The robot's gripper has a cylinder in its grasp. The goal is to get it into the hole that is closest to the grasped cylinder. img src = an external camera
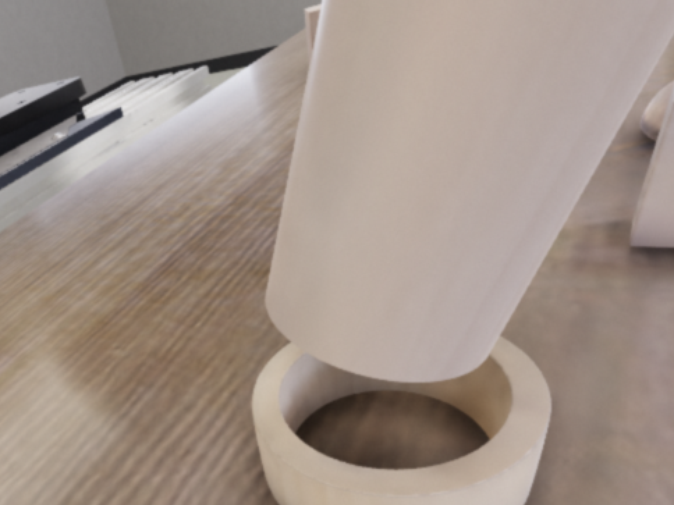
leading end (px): [373, 312]
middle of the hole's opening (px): [386, 387]
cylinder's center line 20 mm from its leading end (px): [427, 163]
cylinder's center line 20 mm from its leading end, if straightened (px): [372, 166]
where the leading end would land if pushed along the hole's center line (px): [374, 384]
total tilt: 17.1°
